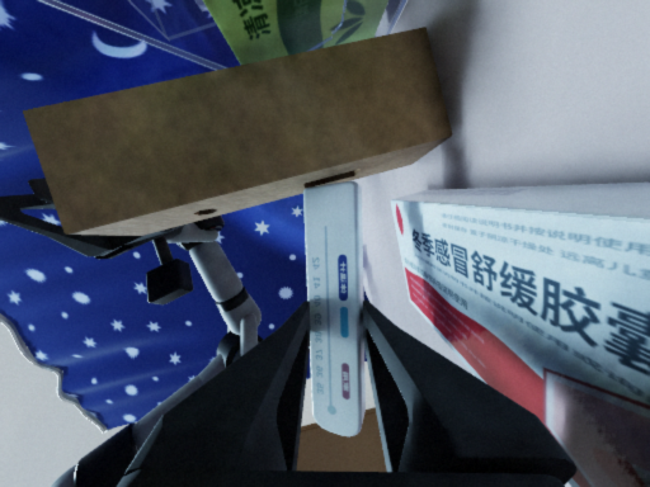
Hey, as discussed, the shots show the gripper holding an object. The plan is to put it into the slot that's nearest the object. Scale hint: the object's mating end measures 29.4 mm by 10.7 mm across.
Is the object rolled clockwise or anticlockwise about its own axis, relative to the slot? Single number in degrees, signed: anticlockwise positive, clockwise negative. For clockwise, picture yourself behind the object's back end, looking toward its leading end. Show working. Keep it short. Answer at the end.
Across its leading end, its midline runs from [308, 187] to [358, 181]
Matched to the slot, that would run from [305, 184] to [358, 183]
So it's rolled about 28° anticlockwise
=> 28

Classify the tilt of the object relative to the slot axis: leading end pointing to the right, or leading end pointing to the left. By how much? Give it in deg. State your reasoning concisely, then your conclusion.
Leading end at [332, 184]
50 mm back along its center line: [335, 279]
If it were straight, that would be at [358, 277]
The difference has a component of 22.7 px to the left
At about 1.88 px/mm, that's 22.7 / 1.88 = 12.1 mm
Its back end leans asin(12.1 / 50) = 14° that way, so its leading end points to the right
=> right, 14°

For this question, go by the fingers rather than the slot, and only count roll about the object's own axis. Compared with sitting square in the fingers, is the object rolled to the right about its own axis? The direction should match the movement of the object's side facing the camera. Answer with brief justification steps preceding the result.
Across its leading end, its midline runs from [308, 187] to [358, 181]
Square in the fingers, that would run from [306, 185] to [359, 183]
So it's rolled about 21° to the left
=> no

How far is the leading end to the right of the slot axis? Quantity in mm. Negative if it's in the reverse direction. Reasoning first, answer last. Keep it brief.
Leading end at [332, 184], slot at [331, 179]
Gap along the axis ≈ 3.5 mm
Pushed straight in, it lands at [330, 177]
Its miss has a component of 0.3 px to the left
Scale that way ≈ 1.93 px/mm
Offset = 0.3 / 1.93 = 0.2 mm
=> -0.2

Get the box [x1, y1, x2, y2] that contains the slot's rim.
[304, 169, 359, 188]

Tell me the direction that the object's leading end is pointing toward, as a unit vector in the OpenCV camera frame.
[-0.04, -0.99, -0.11]
